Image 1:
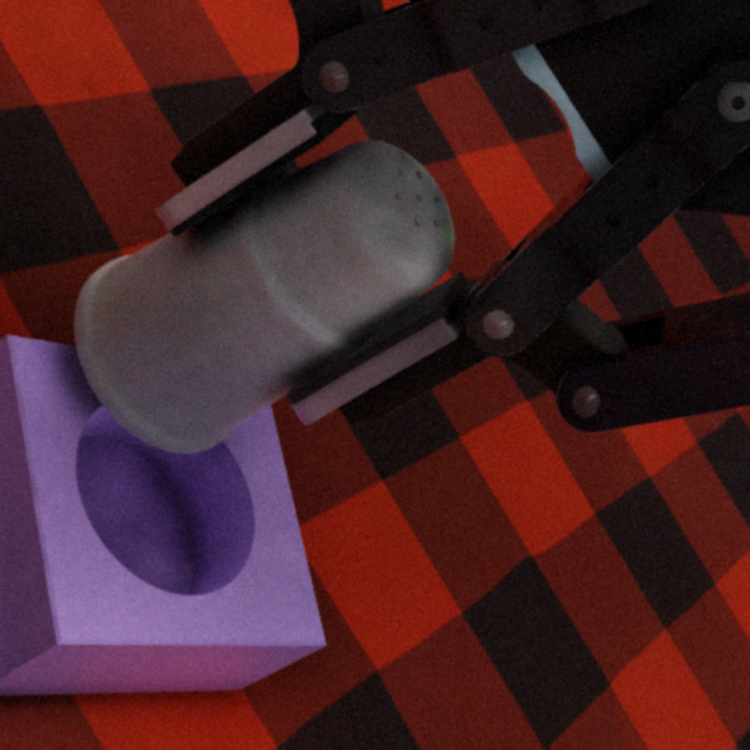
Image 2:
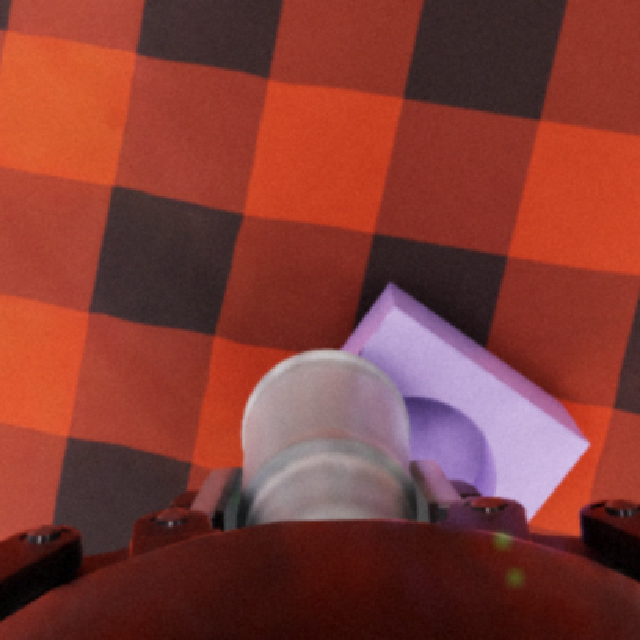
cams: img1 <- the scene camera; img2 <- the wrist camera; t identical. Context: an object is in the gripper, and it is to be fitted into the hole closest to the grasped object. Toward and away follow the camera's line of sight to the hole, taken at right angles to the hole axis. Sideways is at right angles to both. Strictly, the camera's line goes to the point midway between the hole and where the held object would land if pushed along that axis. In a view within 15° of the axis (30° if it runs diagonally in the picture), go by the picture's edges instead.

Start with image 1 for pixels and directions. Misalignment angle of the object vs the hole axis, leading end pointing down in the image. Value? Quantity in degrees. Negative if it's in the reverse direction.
-4
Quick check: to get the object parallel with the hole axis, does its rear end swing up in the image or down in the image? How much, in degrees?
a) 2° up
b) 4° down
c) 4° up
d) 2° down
c
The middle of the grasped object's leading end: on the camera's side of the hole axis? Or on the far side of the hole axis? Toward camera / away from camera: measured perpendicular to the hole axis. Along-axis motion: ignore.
Far side
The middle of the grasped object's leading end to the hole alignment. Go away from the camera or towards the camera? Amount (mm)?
Towards, 13.9 mm
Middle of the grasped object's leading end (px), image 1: x=158, y=356
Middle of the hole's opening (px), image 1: x=168, y=492
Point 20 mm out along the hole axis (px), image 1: x=231, y=451
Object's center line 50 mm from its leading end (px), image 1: x=329, y=252
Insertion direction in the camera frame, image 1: [-0.68, 0.44, 0.59]
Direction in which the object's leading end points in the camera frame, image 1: [-0.72, 0.38, 0.59]
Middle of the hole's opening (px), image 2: x=413, y=476
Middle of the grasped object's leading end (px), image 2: x=325, y=429
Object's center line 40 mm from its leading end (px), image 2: x=329, y=509
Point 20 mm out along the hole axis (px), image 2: x=418, y=515
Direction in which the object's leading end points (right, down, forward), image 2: [0.00, -0.09, 1.00]
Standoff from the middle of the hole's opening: 6.2 mm
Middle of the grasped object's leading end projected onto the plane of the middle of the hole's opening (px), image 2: x=326, y=420
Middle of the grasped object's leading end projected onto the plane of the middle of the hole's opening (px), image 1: x=140, y=370
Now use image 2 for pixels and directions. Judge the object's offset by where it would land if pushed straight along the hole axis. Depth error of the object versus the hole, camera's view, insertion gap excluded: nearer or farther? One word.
nearer
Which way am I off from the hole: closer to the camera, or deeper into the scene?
Closer to the camera.
